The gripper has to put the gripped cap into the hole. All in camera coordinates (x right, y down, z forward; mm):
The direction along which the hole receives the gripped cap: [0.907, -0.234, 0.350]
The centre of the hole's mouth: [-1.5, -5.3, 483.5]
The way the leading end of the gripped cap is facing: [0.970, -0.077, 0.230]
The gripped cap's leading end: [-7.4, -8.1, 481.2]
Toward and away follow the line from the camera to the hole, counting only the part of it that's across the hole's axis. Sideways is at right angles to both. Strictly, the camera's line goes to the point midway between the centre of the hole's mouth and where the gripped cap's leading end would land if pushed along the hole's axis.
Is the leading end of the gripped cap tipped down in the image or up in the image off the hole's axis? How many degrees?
down, 9°

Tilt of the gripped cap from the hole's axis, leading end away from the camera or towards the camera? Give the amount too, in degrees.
towards, 7°

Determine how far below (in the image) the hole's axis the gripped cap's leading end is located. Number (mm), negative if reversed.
-4.1
